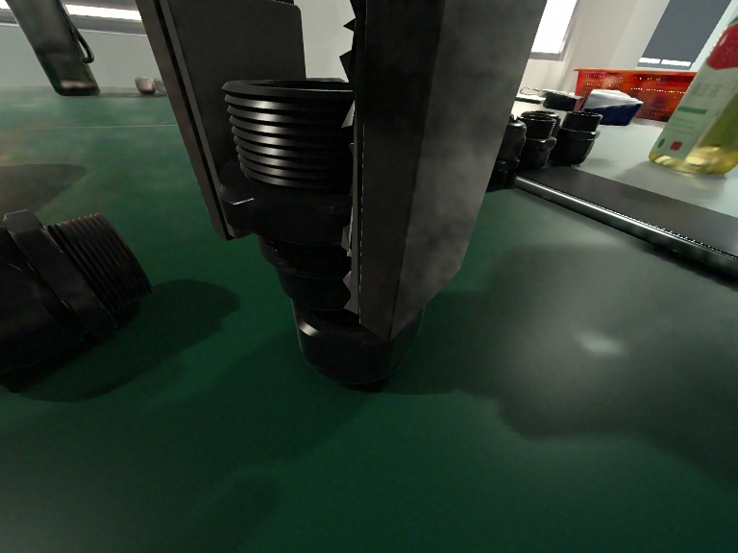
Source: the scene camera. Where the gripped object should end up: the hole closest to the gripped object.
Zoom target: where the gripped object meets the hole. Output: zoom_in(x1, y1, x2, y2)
zoom_in(120, 0, 510, 390)
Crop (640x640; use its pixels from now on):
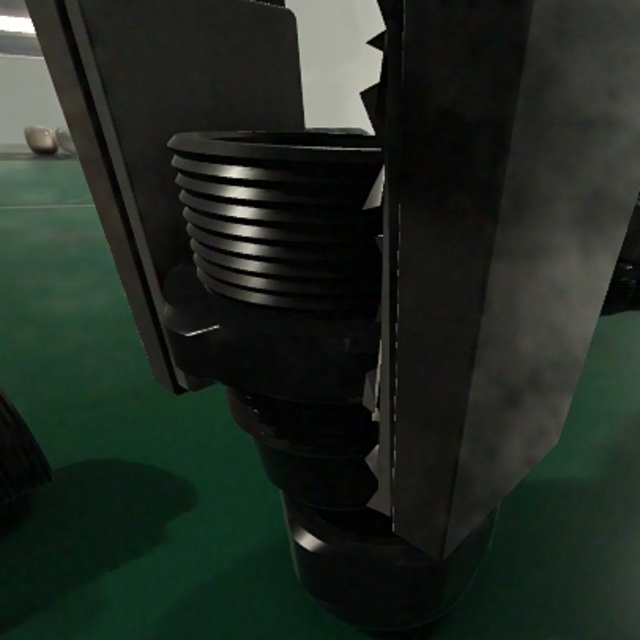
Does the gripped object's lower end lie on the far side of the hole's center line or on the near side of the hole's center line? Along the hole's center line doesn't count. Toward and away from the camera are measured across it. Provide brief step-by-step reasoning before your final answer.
Leading end at (348, 469), hole at (388, 467)
Gap along the axis ≈ 3.7 mm
Pushed straight in, it lands at (349, 485)
Its miss has a component of 17.6 px to the near side
Scale that way ≈ 3.65 px/mm
Offset = 17.6 / 3.65 = 4.8 mm
=> near side
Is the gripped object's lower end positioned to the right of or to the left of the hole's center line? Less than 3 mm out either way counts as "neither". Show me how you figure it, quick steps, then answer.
Leading end at (348, 469), hole at (388, 467)
Gap along the axis ≈ 3.7 mm
Pushed straight in, it lands at (349, 485)
Its miss has a component of 39.5 px left
Scale that way ≈ 5.65 px/mm
Offset = 39.5 / 5.65 = 7.0 mm
=> left
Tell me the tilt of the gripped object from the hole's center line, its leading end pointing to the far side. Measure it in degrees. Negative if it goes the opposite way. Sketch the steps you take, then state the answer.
If it were straight, the gripped object would be seen about 51° from end-on
It's seen about 51° from end-on
Its upper end leans 51 - 51 = 0°
=> 0
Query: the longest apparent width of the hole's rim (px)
183
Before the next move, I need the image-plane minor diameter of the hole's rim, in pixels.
117
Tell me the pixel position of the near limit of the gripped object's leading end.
(346, 517)
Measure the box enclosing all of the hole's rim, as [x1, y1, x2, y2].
[297, 417, 479, 535]
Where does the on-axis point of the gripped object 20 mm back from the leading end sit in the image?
(342, 358)
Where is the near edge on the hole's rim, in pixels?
(393, 535)
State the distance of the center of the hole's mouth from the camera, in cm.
8.3 cm
